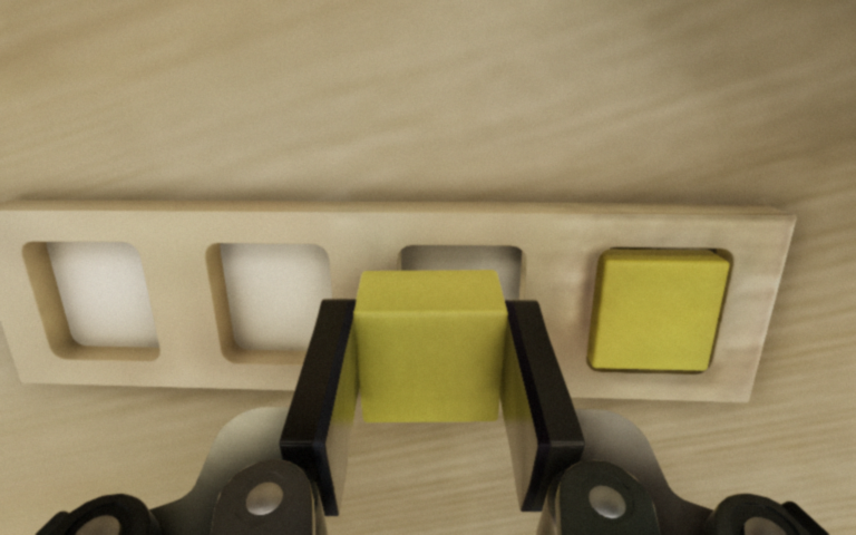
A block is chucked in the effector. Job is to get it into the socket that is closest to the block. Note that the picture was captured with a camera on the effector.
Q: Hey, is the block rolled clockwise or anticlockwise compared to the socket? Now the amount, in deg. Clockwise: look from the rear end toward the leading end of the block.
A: Clockwise, 1°
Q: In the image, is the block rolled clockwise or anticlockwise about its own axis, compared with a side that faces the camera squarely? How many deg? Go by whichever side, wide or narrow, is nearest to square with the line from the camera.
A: Clockwise, 1°
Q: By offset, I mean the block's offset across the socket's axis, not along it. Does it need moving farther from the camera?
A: Yes.
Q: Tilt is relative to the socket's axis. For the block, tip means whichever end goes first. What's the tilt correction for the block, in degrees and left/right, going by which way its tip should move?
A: 4° right
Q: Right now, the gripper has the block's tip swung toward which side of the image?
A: Left
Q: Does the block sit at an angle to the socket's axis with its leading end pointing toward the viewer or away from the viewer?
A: Toward
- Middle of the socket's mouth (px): (460, 310)
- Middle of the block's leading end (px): (429, 323)
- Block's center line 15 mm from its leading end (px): (430, 364)
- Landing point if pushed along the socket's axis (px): (432, 301)
